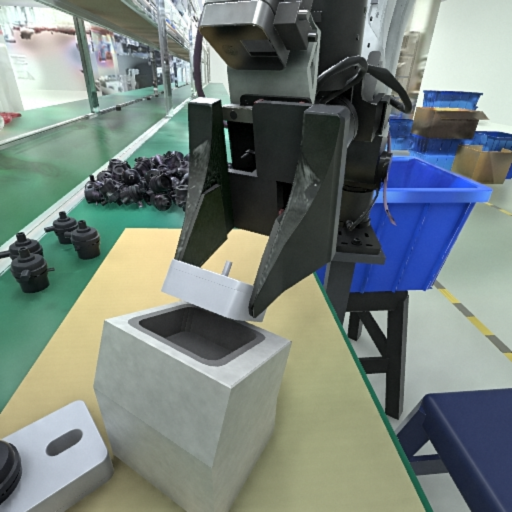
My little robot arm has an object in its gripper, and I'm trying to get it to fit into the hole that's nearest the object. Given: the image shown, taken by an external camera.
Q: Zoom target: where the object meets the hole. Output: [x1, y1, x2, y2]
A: [90, 180, 300, 390]
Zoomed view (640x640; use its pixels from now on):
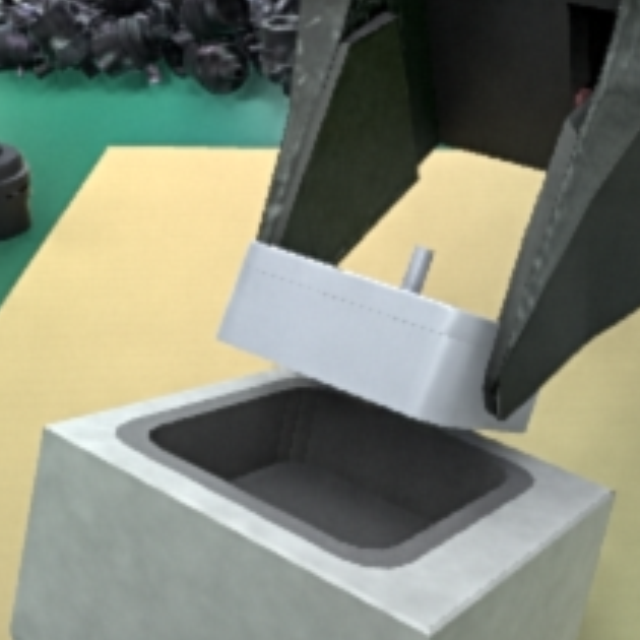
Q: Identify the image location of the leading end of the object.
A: (377, 387)
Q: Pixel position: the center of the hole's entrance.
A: (337, 455)
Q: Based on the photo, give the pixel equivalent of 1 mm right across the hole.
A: 5.1
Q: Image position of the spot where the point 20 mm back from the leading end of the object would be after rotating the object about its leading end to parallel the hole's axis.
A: (397, 297)
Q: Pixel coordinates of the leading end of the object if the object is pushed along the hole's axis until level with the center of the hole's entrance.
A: (368, 429)
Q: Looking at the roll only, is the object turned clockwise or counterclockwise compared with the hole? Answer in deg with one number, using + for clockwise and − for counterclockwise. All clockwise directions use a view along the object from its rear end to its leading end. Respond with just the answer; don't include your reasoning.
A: -1
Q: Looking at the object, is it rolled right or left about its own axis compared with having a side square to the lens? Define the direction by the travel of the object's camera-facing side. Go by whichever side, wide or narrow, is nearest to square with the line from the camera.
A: left
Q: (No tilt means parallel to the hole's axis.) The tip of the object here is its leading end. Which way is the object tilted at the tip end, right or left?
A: Left
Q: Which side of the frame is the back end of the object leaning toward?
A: Right
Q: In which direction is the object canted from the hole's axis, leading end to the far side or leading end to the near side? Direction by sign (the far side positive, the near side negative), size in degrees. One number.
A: -14
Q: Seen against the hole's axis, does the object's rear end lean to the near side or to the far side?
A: far side
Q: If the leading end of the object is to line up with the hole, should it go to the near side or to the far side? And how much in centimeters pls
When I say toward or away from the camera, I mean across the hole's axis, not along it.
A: near side, 1.60 cm
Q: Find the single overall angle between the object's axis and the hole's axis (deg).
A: 16 degrees
